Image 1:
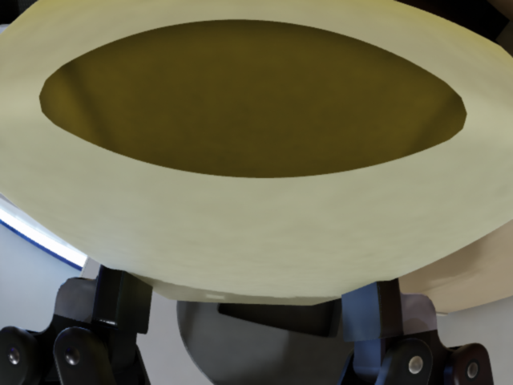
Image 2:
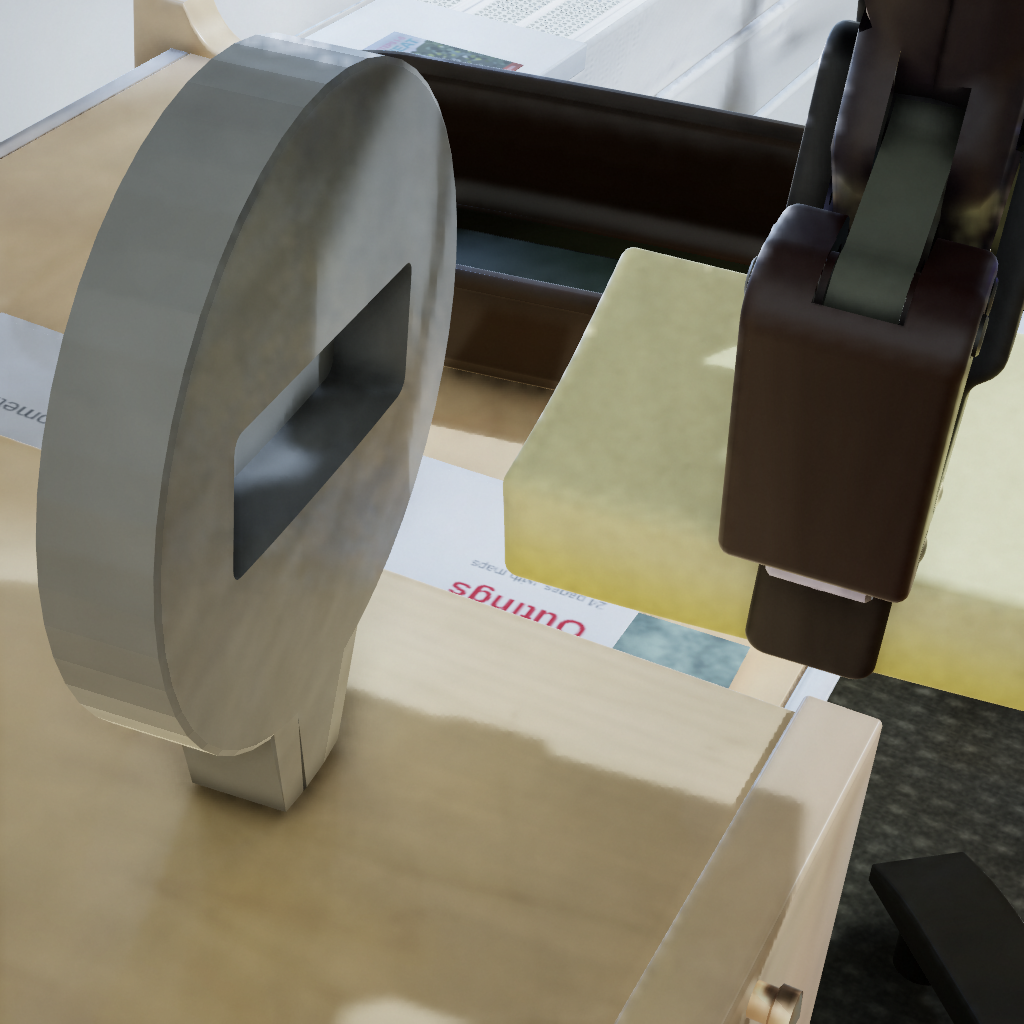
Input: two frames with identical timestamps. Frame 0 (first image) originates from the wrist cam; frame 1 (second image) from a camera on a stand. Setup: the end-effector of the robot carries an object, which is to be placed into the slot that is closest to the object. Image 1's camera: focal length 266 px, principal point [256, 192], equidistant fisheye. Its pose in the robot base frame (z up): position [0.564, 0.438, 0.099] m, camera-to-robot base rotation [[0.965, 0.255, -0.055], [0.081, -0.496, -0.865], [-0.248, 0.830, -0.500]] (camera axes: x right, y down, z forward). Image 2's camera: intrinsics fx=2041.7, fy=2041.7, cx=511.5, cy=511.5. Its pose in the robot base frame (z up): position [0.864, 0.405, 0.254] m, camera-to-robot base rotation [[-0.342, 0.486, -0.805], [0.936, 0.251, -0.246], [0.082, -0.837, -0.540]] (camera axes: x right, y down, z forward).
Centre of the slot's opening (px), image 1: [283, 304]
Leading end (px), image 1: [241, 279]
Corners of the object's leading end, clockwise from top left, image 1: [171, 250], [311, 257], [313, 305], [166, 298]
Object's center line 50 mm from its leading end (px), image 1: [245, 247]
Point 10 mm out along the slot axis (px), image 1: [286, 302]
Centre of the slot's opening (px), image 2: [328, 413]
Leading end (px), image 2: [563, 402]
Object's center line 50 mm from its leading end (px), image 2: [839, 467]
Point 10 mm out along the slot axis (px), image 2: [382, 427]
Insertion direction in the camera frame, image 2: [-0.94, -0.25, 0.25]
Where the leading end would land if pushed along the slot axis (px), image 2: [387, 357]
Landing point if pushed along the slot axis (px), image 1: [239, 290]
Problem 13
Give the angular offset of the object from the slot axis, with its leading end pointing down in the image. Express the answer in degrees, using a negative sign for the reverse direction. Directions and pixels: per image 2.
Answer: 1
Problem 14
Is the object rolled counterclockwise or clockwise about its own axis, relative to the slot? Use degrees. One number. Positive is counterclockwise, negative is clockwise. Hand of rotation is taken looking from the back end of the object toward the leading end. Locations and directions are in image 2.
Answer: 13
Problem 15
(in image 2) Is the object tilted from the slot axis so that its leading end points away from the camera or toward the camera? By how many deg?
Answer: Away, 1°
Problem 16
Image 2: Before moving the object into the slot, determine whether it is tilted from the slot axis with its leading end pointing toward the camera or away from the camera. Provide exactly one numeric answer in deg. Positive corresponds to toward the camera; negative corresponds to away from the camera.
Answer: -1
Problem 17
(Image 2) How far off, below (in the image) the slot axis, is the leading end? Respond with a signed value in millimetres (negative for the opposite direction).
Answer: -12.1
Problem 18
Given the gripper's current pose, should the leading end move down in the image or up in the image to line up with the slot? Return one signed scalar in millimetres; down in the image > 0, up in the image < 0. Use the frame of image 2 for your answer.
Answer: 12.1
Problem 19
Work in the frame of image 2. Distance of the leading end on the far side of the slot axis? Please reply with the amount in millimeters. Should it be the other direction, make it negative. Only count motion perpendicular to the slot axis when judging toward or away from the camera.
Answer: 23.0
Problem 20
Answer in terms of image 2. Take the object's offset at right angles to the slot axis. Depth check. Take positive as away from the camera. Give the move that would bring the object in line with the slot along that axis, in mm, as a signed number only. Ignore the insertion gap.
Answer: -23.0
